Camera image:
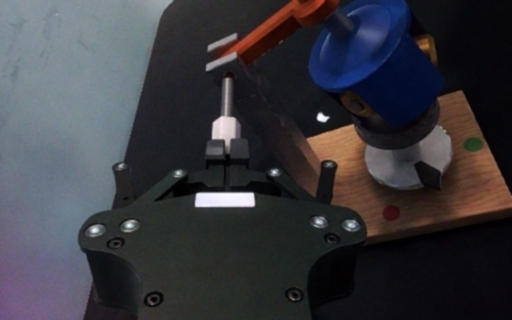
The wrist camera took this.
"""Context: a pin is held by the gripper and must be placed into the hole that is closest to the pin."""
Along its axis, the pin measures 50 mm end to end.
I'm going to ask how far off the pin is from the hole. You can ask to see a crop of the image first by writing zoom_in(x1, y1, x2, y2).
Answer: zoom_in(170, 50, 270, 150)
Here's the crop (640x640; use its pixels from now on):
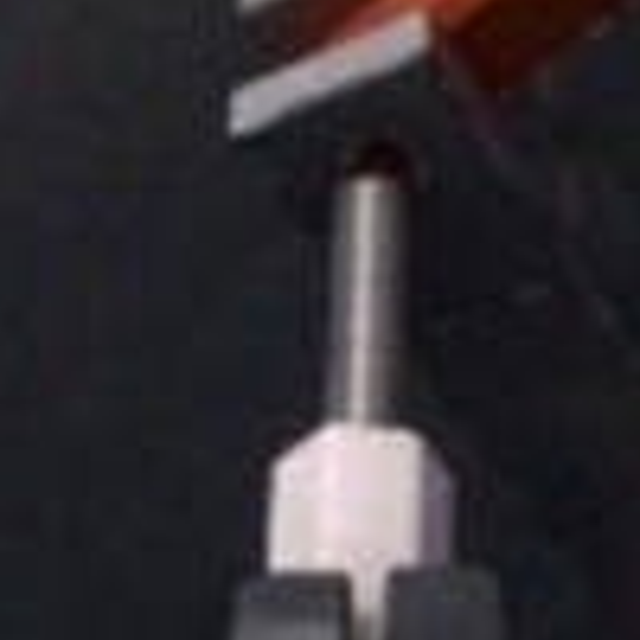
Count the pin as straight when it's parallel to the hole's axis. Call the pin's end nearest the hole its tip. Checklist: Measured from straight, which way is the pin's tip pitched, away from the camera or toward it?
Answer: The tip is pitched 6.5° toward the camera.
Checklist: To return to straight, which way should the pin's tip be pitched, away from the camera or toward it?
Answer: The tip should be pitched 6.5° away from the camera.
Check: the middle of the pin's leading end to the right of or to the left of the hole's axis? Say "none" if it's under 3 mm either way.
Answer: none
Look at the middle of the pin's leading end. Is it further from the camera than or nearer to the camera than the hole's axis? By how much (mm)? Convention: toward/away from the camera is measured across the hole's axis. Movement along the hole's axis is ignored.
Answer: 5 mm nearer
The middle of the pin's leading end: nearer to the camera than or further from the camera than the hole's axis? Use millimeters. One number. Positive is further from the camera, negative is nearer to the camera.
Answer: -5
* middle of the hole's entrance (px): (382, 170)
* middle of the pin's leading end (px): (373, 193)
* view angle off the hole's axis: 42.6 degrees
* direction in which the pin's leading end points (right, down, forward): [-0.01, -0.88, 0.48]
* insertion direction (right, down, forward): [-0.01, -0.82, 0.57]
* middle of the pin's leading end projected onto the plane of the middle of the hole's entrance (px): (376, 124)
